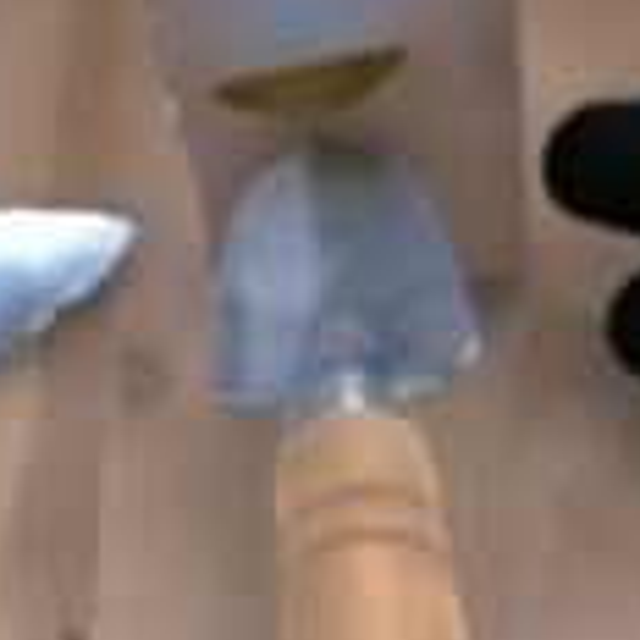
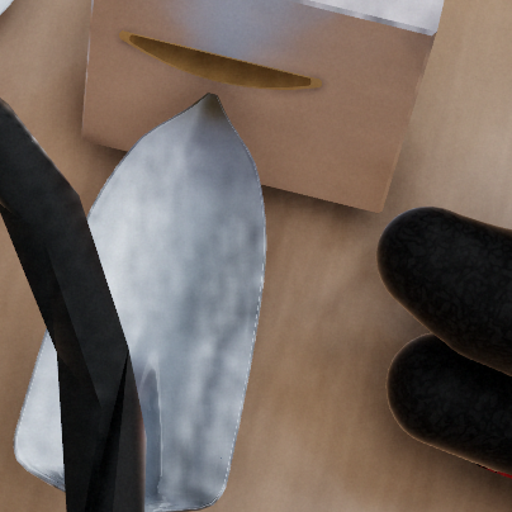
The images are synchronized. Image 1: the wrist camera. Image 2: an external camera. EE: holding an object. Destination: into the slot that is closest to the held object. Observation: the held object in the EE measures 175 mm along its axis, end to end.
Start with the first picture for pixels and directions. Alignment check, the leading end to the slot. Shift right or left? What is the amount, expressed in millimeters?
left, 0.2 mm
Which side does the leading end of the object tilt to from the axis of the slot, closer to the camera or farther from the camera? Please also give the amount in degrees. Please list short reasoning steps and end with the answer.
If it were straight, the object would be seen about 31° from end-on
It's seen about 26° from end-on
Its back end leans 31 - 26 = 5° closer to the camera, so its leading end points farther from the camera
Answer: farther, 5°
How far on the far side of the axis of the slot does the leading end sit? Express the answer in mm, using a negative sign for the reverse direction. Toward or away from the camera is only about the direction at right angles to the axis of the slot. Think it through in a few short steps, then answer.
The first picture: leading end at [317, 135], slot at [311, 91]
The second picture: leading end at [212, 94], slot at [218, 68]
Let g be the gap along the axis, d the offset away from the first picture's camera, and s the offset to the right in the first picture
s ≈ 0.2 mm
In the first picture it looks 6.3 mm out along the axis: 0.49 g + 0.87 d = 6.3
In the second picture it looks 4.1 mm out along the axis: 0.9 g + 0.44 d + 0.01 s = 4.1
Solving: g = 1.4 mm, d = 6.5 mm
Answer: 6.5
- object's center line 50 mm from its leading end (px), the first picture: [336, 318]
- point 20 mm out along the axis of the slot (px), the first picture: [318, 167]
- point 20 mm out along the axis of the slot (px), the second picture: [188, 184]
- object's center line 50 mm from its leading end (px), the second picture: [140, 378]
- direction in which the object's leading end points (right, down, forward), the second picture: [0.20, -0.84, 0.50]
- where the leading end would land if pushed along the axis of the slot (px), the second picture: [214, 86]
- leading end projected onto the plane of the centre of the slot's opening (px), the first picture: [316, 130]
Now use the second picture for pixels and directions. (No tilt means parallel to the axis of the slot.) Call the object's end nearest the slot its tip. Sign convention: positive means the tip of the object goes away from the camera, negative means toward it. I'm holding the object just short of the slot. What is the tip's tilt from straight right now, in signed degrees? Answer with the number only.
5
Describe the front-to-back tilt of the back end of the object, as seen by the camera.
Leaning toward the camera
